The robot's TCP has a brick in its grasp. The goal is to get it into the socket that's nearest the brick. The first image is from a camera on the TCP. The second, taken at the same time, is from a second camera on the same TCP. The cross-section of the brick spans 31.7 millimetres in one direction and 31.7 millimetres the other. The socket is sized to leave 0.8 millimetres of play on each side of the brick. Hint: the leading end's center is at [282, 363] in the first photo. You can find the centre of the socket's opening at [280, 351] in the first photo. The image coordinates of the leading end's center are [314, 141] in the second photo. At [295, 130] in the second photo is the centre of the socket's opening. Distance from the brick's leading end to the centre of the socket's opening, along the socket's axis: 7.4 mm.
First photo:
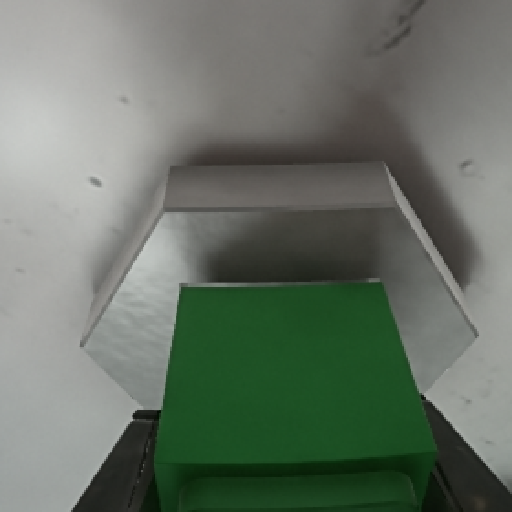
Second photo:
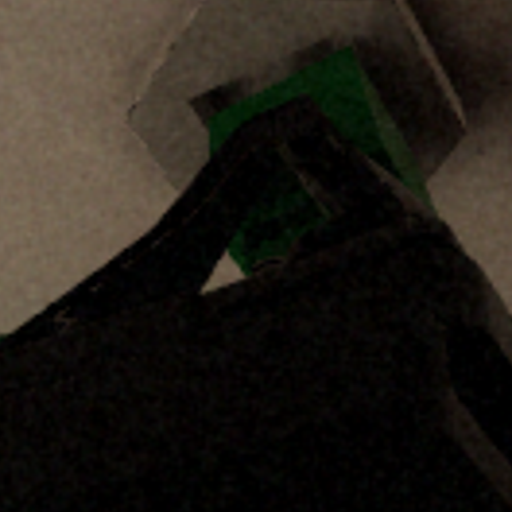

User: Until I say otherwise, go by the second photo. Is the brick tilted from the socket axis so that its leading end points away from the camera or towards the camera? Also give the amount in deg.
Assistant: away, 3 deg

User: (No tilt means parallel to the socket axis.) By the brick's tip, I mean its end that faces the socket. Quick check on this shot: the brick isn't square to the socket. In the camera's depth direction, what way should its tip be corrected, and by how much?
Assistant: Toward the camera, 3°

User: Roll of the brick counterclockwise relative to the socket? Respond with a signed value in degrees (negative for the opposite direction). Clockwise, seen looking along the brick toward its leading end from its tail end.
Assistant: 0

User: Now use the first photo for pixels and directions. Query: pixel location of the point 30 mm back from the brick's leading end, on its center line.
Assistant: [292, 497]

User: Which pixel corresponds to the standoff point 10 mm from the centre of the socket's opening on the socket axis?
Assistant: [282, 392]

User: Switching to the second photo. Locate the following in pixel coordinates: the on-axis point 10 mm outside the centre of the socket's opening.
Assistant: [294, 157]

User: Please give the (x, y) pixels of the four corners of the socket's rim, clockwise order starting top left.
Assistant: [186, 100], [329, 36], [401, 157], [265, 213]

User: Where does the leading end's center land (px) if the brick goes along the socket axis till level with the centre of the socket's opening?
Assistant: [315, 121]

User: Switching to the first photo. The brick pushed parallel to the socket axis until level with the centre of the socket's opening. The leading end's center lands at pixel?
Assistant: [280, 333]

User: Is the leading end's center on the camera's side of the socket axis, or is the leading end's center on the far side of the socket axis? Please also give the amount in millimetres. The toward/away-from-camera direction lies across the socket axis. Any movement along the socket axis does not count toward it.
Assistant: camera's side, 4.6 mm

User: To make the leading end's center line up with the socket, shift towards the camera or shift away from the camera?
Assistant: away
